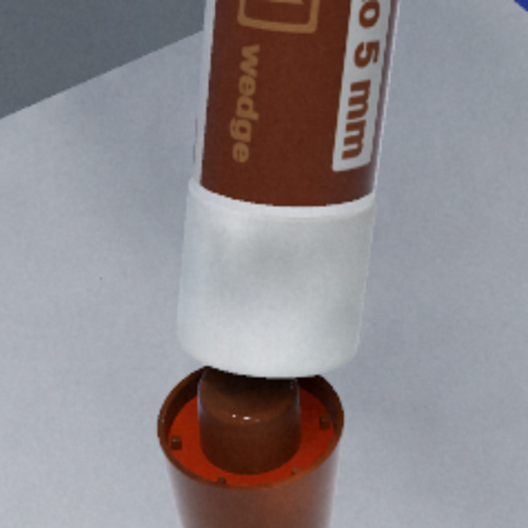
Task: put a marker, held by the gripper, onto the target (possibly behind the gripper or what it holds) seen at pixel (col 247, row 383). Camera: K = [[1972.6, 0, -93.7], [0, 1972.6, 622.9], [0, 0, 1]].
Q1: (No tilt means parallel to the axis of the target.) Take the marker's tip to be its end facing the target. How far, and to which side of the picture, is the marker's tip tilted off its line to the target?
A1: 9° to the left

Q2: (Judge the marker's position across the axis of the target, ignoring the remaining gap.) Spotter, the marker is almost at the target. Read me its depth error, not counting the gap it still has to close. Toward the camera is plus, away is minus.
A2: -1.5 mm

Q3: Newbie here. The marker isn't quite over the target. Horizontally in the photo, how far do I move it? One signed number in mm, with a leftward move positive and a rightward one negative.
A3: +2.1 mm

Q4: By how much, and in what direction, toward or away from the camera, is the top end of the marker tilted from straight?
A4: 22° away from the camera

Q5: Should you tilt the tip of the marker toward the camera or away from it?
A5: away

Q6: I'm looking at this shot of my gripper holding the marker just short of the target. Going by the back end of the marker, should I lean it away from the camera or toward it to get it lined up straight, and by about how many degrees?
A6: Toward the camera, 22°
